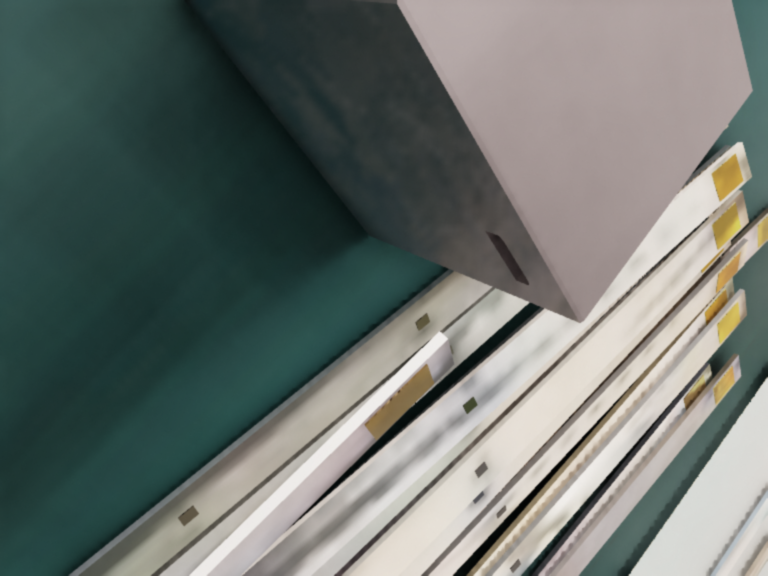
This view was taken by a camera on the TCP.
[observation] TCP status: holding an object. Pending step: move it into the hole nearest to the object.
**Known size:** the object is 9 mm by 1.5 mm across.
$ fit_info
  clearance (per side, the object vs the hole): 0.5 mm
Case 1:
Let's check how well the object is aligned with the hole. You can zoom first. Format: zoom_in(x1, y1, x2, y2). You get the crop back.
zoom_in(300, 196, 680, 576)
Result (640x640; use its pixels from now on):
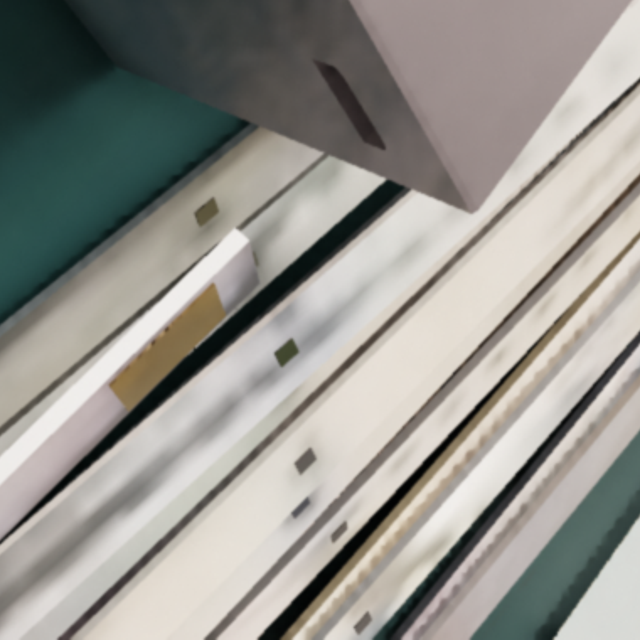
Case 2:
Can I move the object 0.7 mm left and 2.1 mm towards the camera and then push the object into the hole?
No. That move goes the wrong way. Swing the object's rear end 8° right, pivoting on its leading end. Roll it 26° counterclockwise, as seen from its rear end. Move the object 0.7 mm left and 2.1 mm away from the camera. Then guide it straight in.
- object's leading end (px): x=248, y=256
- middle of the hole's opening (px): x=351, y=106
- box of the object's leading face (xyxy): [235, 227, 260, 283]
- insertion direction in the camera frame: [0.62, -0.76, 0.22]
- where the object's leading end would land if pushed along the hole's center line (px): x=365, y=104
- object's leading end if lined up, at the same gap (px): x=236, y=255
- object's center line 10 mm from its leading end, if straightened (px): x=158, y=372
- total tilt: 8°
